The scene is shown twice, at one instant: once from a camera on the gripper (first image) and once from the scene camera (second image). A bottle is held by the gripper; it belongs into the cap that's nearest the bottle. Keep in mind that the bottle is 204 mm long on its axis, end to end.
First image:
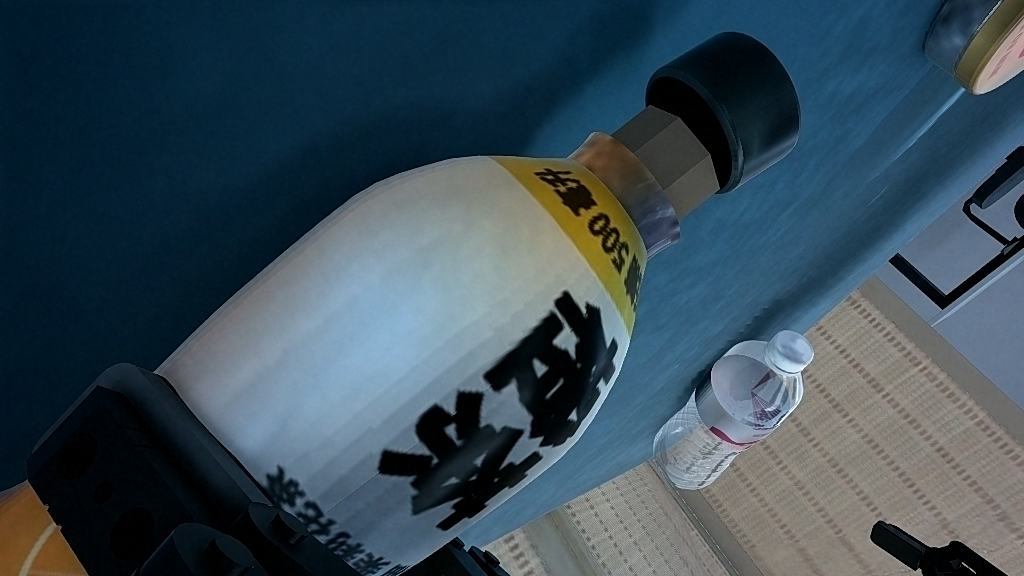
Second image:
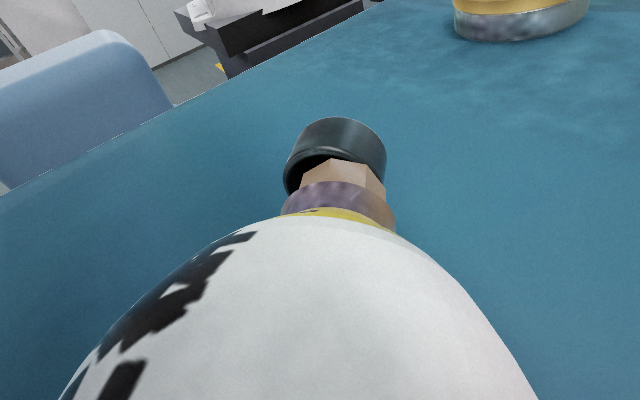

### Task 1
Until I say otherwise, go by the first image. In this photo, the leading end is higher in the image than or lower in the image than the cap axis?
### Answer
Lower

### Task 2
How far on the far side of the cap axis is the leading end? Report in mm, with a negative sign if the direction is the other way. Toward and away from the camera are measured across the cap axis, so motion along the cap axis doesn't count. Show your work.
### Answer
The first image: leading end at (678, 153), cap at (686, 135)
The second image: leading end at (341, 194), cap at (330, 190)
Let g be the gap along the axis, d the offset away from the first image's camera, and s the offset downward in the first image
s ≈ 2.3 mm
In the first image it looks 3.3 mm out along the axis: 0.88 g + 0.47 d = 3.3
In the second image it looks 3.4 mm across the axis (right is positive): 1.0 d + 0.05 s = 3.4
Solving: g = 2.0 mm, d = 3.3 mm
Answer: 3.3

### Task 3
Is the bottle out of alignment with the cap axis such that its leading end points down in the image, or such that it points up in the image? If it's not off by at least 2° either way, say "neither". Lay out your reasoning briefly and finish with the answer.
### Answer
Leading end at (678, 153)
50 mm back along its center line: (495, 297)
If it were straight, that would be at (482, 276)
The difference has a component of 24.7 px down in the image
At about 4.86 px/mm, that's 24.7 / 4.86 = 5.1 mm
Its tail end leans asin(5.1 / 50) = 6° that way, so its leading end points up in the image
Answer: Up

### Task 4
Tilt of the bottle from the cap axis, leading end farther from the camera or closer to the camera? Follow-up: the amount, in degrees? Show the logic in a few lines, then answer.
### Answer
If it were straight, the bottle would be seen about 63° from end-on
It's seen about 67° from end-on
Its tail end leans 67 - 63 = 4° farther from the camera, so its leading end points closer to the camera
Answer: Closer, 4°
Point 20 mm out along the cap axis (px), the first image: (609, 184)
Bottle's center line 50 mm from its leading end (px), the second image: (314, 379)
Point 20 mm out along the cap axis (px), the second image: (314, 245)
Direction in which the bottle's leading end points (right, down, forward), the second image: [0.14, -0.65, 0.74]
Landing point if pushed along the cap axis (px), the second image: (343, 189)
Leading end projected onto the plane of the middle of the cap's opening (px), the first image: (685, 148)

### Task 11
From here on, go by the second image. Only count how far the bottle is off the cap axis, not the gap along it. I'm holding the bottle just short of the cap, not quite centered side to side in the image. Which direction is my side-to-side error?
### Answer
Rightward.

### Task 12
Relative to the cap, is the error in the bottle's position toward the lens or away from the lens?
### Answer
Toward the lens

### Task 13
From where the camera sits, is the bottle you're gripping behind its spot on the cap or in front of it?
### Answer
In front
